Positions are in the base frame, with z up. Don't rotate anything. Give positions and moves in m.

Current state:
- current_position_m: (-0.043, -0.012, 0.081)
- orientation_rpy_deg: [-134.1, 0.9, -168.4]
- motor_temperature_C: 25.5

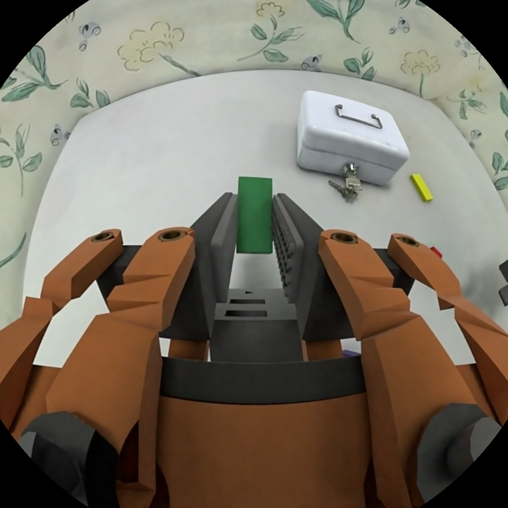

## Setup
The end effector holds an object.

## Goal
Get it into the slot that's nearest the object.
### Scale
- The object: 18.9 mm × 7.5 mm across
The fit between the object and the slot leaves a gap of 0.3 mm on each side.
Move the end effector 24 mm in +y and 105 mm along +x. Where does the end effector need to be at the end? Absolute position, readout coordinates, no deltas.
(0.062, 0.012, 0.081)
